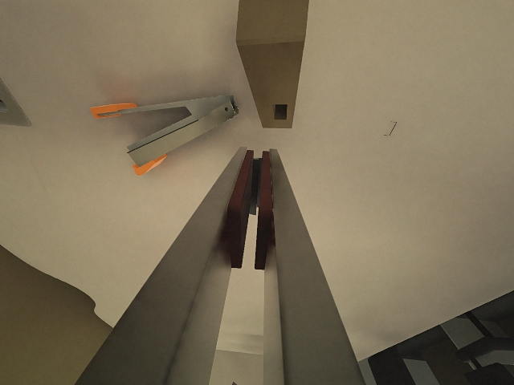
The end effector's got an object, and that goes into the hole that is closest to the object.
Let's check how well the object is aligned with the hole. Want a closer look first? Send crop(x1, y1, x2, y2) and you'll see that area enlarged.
crop(180, 100, 360, 280)
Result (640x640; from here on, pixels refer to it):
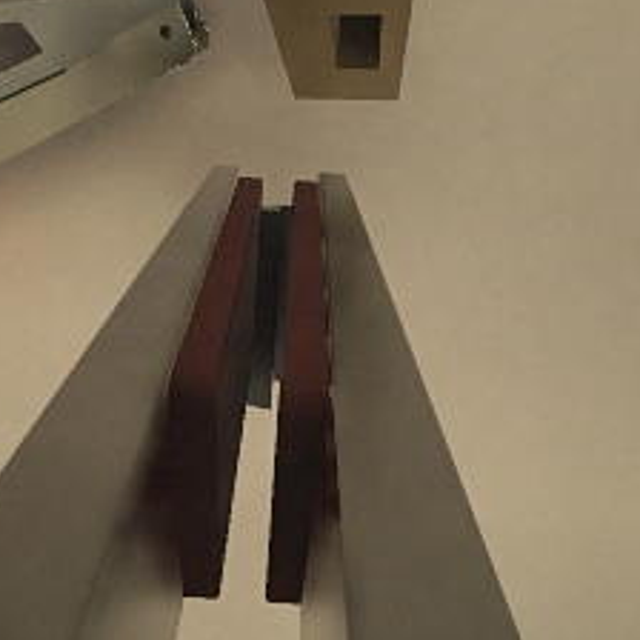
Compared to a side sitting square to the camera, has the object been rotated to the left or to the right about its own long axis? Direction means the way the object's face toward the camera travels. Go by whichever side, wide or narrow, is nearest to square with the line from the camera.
left
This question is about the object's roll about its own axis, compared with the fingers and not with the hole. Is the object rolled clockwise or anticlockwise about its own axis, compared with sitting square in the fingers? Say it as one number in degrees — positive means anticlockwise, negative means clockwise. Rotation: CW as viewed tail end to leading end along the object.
17
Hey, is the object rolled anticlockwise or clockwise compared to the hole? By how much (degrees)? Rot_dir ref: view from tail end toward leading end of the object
8° anticlockwise
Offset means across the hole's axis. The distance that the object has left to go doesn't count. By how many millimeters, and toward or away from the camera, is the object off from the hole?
9.2 mm away from the camera.
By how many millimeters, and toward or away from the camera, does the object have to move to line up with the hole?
9.2 mm toward the camera.
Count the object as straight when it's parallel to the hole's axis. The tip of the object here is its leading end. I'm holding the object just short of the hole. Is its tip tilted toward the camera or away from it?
Toward the camera.
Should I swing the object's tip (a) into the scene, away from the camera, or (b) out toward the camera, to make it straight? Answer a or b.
a
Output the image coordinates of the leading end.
(281, 207)
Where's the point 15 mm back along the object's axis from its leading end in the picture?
(273, 319)
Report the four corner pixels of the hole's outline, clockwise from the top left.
(329, 15), (382, 15), (379, 69), (335, 68)
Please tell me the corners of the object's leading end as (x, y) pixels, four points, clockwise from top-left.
(252, 208), (278, 204), (306, 207), (283, 211)
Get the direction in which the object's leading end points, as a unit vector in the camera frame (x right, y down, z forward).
[0.06, -0.95, -0.29]
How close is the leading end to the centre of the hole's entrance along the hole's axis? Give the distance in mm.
16.6 mm
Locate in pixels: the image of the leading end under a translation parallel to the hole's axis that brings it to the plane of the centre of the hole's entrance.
(292, 77)
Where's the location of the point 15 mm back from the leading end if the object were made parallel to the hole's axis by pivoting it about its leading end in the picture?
(270, 324)
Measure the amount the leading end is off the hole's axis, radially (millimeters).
11.6
